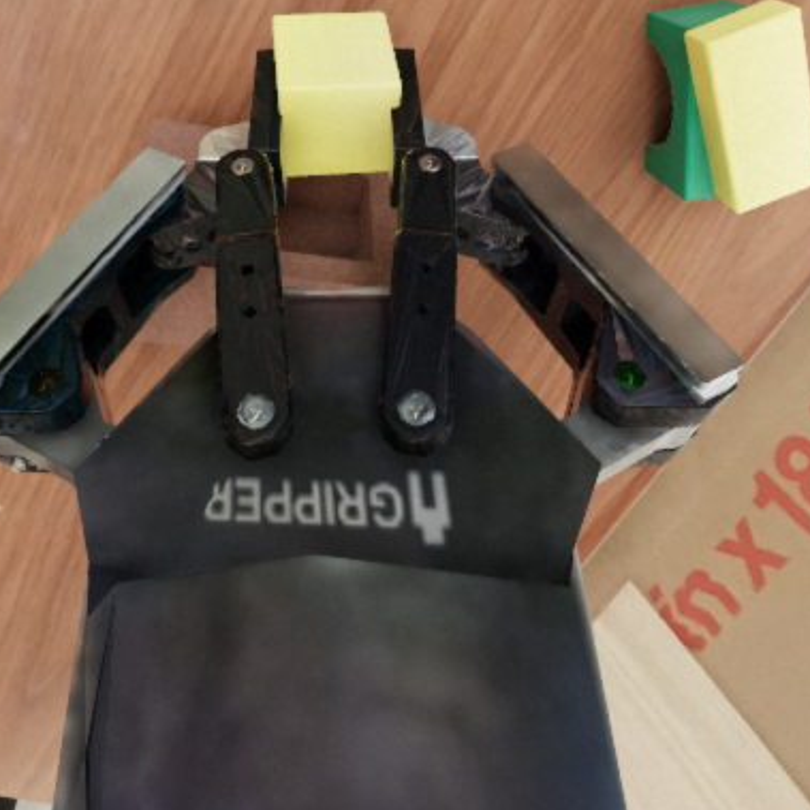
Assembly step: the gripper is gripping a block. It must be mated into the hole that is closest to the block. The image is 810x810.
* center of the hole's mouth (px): (317, 210)
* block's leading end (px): (333, 135)
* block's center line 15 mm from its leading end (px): (335, 92)
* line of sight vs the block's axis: 46.5°
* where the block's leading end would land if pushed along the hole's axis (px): (316, 191)
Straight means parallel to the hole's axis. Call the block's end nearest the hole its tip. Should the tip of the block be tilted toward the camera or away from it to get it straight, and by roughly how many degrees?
Toward the camera, 4.0°
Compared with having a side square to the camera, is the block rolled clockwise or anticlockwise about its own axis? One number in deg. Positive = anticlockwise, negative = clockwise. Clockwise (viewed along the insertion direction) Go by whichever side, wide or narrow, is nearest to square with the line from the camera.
6.3
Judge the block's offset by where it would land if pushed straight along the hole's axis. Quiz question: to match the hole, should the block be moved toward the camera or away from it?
Toward it
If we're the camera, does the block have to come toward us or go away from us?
toward us
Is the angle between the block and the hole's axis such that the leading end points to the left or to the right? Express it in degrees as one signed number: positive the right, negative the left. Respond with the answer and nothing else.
10.8
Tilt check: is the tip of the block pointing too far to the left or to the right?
right
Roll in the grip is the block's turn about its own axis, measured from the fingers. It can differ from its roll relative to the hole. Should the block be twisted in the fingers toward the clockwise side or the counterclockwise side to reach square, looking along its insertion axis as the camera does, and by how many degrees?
the clockwise side, 5.1 degrees
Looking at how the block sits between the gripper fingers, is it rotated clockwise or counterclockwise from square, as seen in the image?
Counterclockwise
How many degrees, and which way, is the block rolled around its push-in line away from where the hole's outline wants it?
4.7° counterclockwise.
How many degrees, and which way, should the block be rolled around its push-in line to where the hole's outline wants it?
4.7° clockwise.
